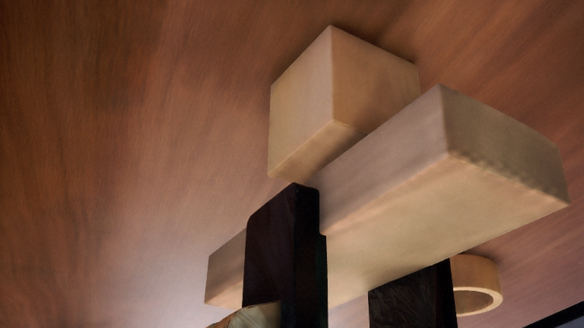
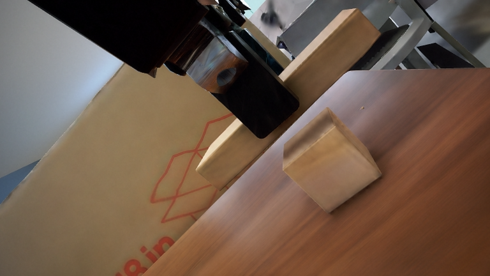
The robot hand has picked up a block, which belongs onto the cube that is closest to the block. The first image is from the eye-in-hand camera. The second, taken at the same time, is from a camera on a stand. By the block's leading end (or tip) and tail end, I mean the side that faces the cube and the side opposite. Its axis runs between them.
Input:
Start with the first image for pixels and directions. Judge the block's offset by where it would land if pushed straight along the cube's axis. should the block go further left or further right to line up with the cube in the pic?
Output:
further left

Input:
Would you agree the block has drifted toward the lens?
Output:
Yes

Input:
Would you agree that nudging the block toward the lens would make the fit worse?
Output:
Yes

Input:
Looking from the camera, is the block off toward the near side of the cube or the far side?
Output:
Near side
